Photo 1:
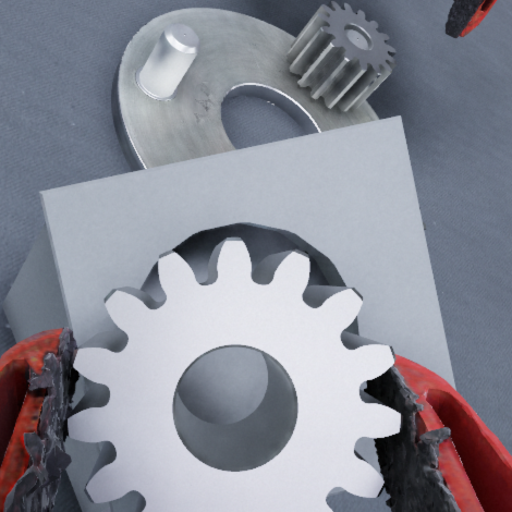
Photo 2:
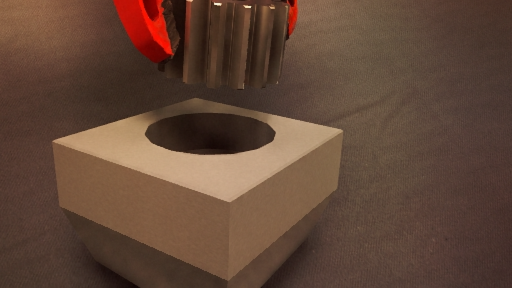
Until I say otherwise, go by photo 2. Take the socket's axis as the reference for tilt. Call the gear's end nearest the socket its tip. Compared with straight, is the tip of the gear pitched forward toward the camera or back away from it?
The tip is pitched back away from the camera.
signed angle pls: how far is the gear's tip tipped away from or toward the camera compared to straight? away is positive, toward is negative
+2.2°
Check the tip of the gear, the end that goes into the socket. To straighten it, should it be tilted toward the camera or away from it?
Toward the camera
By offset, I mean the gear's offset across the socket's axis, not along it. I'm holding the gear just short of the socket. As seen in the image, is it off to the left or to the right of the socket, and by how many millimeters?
To the right, 3 mm
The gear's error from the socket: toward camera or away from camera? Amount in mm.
Away from camera, 6 mm.
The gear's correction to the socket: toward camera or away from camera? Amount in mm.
Toward camera, 6 mm.
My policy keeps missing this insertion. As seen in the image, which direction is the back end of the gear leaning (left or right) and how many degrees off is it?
Right, 3.5 degrees
